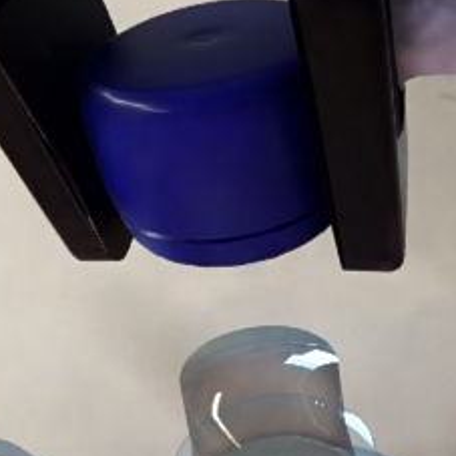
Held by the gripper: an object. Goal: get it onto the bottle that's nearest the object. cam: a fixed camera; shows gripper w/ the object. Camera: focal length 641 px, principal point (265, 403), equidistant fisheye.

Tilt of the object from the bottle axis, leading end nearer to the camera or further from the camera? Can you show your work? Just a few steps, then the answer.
If it were straight, the object would be seen about 70° from end-on
It's seen about 55° from end-on
Its top leans 70 - 55 = 15° nearer to the camera, so its leading end points further from the camera
Answer: Further
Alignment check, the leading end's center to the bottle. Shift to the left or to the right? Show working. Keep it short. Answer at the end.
Leading end at (238, 195), bottle at (258, 367)
Gap along the axis ≈ 25.0 mm
Pushed straight on, it lands at (263, 356)
Its miss has a component of 6.7 px to the right
Scale that way ≈ 6.95 px/mm
Offset = 6.7 / 6.95 = 1.0 mm
Answer: Left
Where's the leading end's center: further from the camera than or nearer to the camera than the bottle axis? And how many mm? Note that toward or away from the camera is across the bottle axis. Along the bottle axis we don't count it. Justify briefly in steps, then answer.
Leading end at (238, 195), bottle at (258, 367)
Gap along the axis ≈ 25.0 mm
Pushed straight on, it lands at (263, 356)
Its miss has a component of 10.4 px further from the camera
Scale that way ≈ 3.98 px/mm
Offset = 10.4 / 3.98 = 2.6 mm
Answer: Further, 2.6 mm
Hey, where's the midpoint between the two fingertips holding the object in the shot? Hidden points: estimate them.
(243, 213)
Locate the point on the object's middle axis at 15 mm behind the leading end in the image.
(216, 90)
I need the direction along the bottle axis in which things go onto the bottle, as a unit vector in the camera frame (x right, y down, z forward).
[0.12, 0.77, 0.63]
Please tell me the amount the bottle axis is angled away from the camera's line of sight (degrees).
55 deg
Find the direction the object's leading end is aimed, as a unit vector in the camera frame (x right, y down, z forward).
[0.14, 0.57, 0.81]
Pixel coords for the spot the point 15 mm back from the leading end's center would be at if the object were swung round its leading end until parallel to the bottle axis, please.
(220, 79)
